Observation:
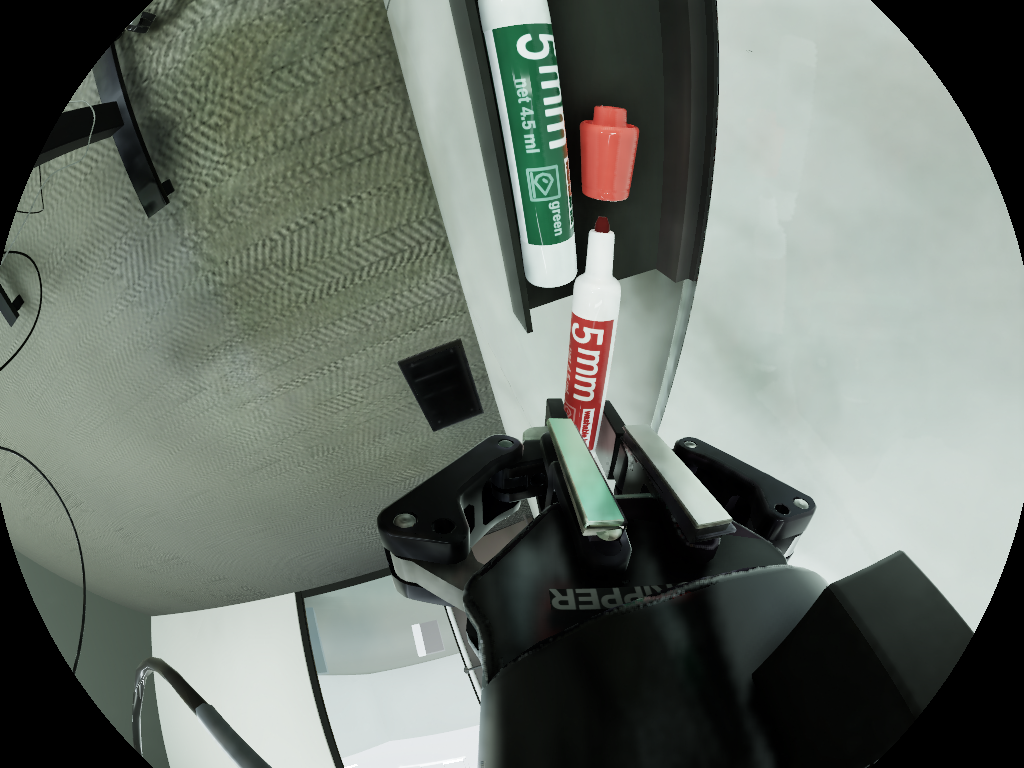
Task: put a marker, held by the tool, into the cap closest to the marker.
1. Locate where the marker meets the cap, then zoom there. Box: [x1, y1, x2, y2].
[530, 140, 670, 280]
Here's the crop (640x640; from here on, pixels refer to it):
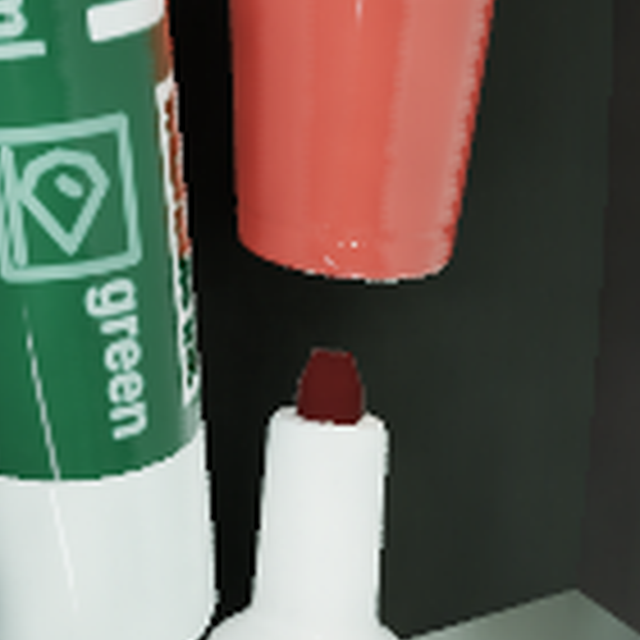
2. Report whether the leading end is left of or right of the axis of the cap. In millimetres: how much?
left, 0.2 mm
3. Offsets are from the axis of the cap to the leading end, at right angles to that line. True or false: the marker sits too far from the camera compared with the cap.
False
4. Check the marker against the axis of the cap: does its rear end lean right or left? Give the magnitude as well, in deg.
right, 1°
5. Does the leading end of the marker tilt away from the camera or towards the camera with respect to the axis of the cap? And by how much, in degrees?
away, 13°
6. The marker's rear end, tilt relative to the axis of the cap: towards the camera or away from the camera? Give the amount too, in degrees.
towards, 13°
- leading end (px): (333, 351)
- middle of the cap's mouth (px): (343, 247)
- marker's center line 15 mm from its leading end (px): (319, 543)
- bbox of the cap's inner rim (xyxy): [251, 219, 437, 277]
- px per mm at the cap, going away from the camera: 4.0
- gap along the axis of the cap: 7.4 mm
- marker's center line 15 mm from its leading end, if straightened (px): (316, 528)
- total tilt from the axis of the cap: 13°
